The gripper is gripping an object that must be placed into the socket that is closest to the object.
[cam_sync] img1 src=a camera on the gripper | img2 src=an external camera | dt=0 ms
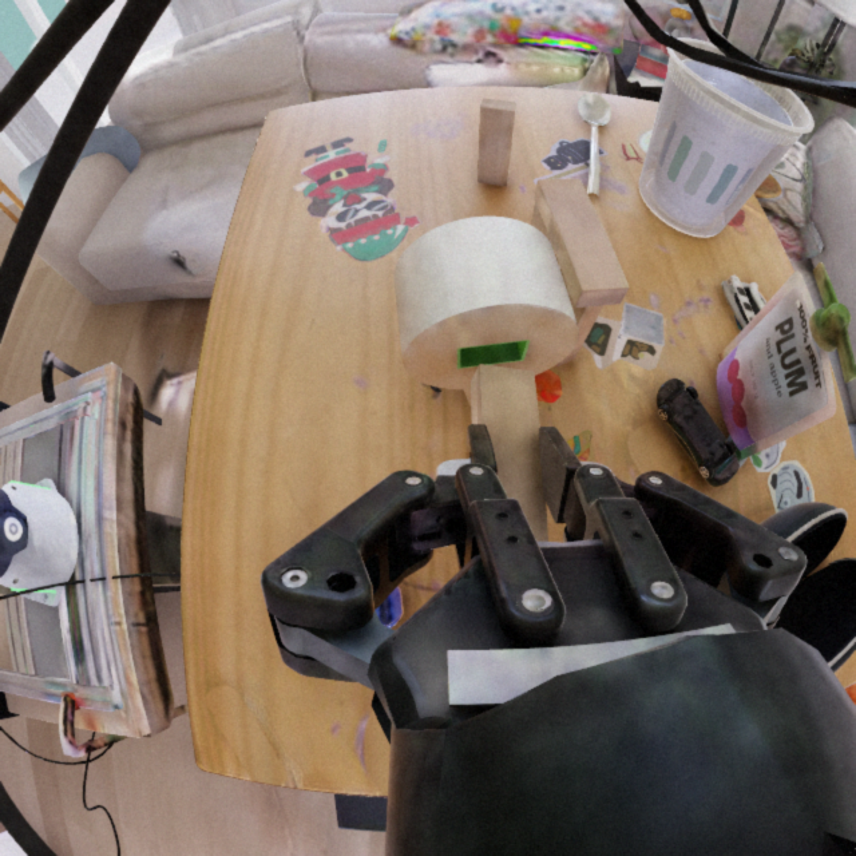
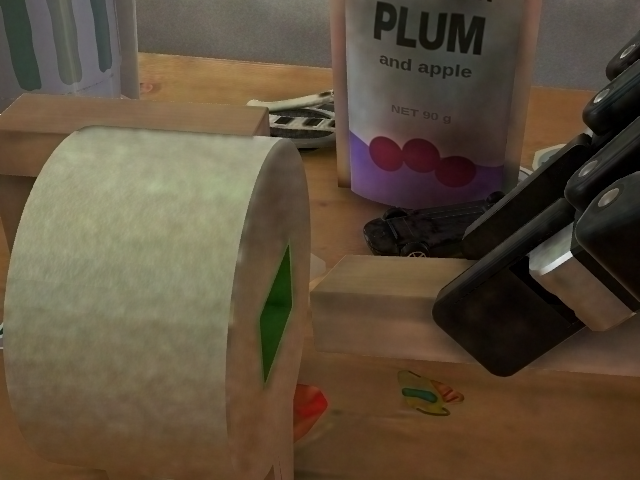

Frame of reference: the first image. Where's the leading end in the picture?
[502, 376]
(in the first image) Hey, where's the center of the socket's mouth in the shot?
[492, 354]
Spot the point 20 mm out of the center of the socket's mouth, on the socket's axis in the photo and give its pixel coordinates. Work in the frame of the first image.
[500, 395]
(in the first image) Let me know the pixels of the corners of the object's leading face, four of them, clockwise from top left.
[479, 363], [534, 370], [522, 387], [470, 381]
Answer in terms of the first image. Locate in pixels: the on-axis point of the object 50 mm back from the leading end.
[508, 486]
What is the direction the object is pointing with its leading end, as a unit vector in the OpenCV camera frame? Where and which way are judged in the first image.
[0.02, -0.90, 0.43]
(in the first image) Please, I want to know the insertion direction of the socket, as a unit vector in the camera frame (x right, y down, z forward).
[-0.12, -0.95, 0.30]
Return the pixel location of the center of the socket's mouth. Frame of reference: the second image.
[277, 311]
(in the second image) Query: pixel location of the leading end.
[330, 301]
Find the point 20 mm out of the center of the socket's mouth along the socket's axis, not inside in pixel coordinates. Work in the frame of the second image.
[361, 320]
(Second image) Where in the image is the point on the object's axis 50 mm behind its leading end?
[551, 314]
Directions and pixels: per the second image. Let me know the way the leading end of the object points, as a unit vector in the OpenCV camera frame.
[-0.93, -0.03, 0.36]
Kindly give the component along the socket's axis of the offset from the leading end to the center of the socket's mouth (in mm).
12.4 mm
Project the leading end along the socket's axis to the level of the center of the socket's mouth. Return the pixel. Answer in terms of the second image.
[278, 296]
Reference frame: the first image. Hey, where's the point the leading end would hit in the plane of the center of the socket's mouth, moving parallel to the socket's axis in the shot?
[496, 350]
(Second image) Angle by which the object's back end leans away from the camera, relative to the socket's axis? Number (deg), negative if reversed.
-11
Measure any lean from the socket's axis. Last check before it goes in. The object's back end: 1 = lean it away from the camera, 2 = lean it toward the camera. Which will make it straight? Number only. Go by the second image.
1
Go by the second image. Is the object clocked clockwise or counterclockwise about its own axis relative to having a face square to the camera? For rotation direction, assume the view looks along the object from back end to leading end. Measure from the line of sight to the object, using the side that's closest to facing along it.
Counterclockwise
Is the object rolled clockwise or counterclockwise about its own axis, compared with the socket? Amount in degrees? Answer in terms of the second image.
Clockwise, 14 degrees
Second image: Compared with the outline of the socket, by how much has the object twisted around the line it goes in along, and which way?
Clockwise, 14°.
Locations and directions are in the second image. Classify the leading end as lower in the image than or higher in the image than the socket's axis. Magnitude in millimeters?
Higher, 3.7 mm
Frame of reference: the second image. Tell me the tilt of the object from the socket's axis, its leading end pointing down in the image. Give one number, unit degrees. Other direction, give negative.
2
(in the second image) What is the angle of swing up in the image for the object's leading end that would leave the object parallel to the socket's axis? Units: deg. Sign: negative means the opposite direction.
2
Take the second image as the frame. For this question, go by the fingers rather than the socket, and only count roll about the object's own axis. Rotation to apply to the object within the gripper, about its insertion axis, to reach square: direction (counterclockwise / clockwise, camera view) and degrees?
counterclockwise, 10°
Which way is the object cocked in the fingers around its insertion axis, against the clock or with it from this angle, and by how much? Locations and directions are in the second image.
With the clock, 10°
